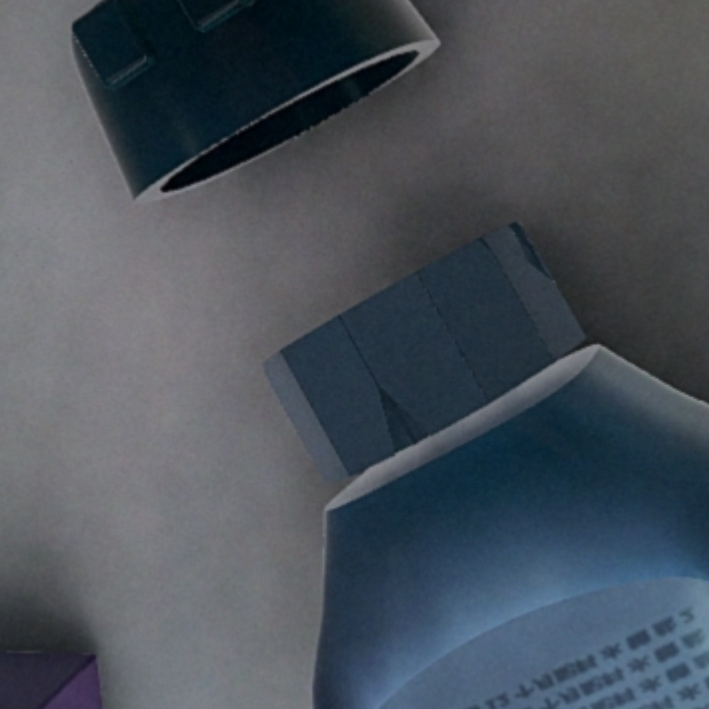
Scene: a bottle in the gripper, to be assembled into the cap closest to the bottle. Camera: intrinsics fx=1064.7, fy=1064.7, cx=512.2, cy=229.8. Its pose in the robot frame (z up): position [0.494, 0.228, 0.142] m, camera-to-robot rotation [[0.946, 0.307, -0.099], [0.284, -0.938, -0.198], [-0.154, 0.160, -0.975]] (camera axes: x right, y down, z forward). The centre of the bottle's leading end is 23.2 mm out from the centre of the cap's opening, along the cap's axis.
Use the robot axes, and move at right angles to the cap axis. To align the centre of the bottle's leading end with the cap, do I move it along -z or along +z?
-z
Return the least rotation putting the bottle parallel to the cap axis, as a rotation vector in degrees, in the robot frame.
[4, 5, -1]
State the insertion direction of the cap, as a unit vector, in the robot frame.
[-0.72, 0.70, 0.01]
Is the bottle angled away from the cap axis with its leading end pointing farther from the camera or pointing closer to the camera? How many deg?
7 deg farther
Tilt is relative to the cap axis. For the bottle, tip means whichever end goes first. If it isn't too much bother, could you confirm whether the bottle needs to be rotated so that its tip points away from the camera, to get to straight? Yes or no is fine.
No
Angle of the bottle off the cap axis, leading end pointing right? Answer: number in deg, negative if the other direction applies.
1
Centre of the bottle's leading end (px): (393, 289)
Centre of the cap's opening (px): (292, 122)
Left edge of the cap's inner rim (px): (161, 192)
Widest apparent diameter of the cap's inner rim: 293 px
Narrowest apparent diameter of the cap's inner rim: 32 px
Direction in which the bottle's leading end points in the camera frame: [-0.49, -0.87, 0.04]
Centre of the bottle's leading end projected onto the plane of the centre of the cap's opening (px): (295, 118)
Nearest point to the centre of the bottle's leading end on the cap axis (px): (388, 290)
